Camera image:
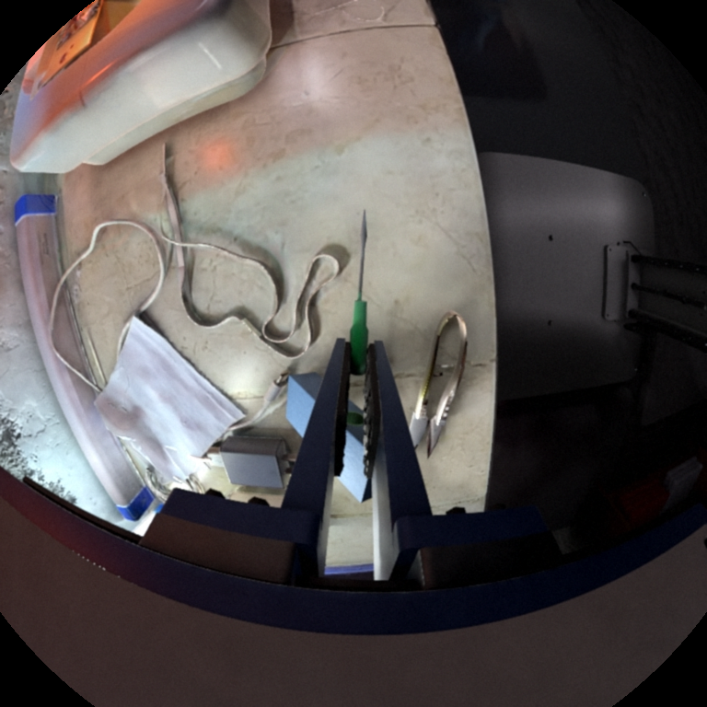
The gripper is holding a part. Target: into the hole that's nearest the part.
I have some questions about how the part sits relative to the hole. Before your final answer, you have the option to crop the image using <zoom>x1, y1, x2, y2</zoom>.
<zoom>250, 310, 450, 510</zoom>
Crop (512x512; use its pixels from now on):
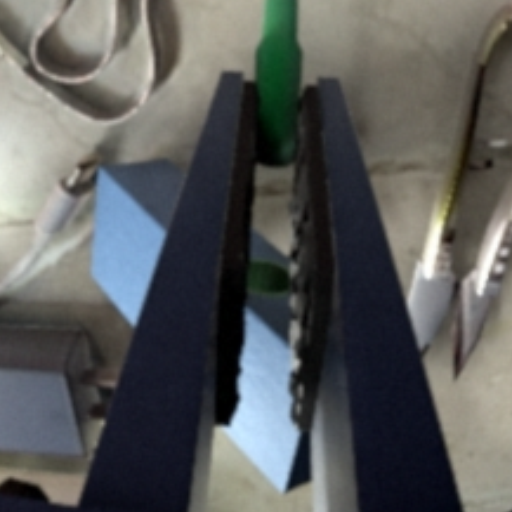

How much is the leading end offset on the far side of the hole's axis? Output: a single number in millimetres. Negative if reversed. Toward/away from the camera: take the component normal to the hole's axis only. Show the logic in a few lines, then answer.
Leading end at (273, 162), hole at (264, 276)
Gap along the axis ≈ 26.0 mm
Pushed straight in, it lands at (250, 291)
Its miss has a component of 16.5 px towards the camera
Scale that way ≈ 2.84 px/mm
Offset = 16.5 / 2.84 = 5.8 mm
=> -5.8

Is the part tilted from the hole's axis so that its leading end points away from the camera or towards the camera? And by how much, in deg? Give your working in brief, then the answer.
If it were straight, the part would be seen about 67° from end-on
It's seen about 68° from end-on
Its tail end leans 68 - 67 = 1° away from the camera, so its leading end points towards the camera
=> 1° towards

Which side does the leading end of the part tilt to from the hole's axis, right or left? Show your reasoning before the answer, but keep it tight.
Leading end at (273, 162)
20 mm back along its center line: (279, 45)
If it were straight, that would be at (293, 47)
The difference has a component of 14.4 px left
At about 6.27 px/mm, that's 14.4 / 6.27 = 2.3 mm
Its tail end leans asin(2.3 / 20) = 7° that way, so its leading end points right
=> right

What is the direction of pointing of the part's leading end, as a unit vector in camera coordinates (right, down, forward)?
[-0.04, 0.95, 0.31]
